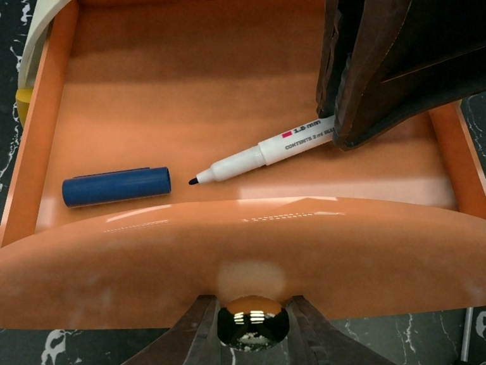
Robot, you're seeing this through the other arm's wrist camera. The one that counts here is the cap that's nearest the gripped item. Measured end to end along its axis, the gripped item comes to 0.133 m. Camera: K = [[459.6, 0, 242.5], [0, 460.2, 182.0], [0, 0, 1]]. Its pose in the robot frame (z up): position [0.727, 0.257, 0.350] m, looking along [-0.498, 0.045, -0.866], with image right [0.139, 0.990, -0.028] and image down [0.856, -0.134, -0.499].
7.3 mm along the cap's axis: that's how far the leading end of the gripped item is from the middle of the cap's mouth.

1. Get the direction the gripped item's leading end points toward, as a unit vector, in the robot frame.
[0.14, -0.96, -0.23]

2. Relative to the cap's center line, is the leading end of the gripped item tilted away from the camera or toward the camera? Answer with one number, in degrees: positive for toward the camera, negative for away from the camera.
-7

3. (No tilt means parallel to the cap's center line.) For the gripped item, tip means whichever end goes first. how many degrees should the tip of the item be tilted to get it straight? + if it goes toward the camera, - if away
+7°

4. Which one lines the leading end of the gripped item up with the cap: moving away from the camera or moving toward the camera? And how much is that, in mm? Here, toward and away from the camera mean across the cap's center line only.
Hard to tell from this view: somewhere between 11.0 mm toward and 5.0 mm away. I'd look again from closer, or from another side.

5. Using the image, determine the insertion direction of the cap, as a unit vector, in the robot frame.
[0.00, -1.00, 0.01]

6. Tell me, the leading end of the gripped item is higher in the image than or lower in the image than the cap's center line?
Lower

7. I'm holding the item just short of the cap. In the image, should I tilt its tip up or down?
Up

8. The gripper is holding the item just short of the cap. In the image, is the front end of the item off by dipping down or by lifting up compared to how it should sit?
down

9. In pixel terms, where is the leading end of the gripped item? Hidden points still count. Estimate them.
[188, 183]

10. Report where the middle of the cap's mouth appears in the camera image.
[169, 180]

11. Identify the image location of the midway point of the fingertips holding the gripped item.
[319, 119]

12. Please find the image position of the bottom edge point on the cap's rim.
[170, 192]

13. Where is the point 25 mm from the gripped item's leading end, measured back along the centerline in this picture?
[245, 161]

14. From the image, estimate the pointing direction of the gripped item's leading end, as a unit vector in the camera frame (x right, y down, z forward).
[-0.93, 0.36, 0.08]

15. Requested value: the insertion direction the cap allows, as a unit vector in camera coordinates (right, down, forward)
[-0.99, 0.13, -0.05]

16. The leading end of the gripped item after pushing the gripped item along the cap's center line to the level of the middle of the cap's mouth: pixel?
[170, 186]

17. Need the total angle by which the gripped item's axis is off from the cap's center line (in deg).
16 degrees
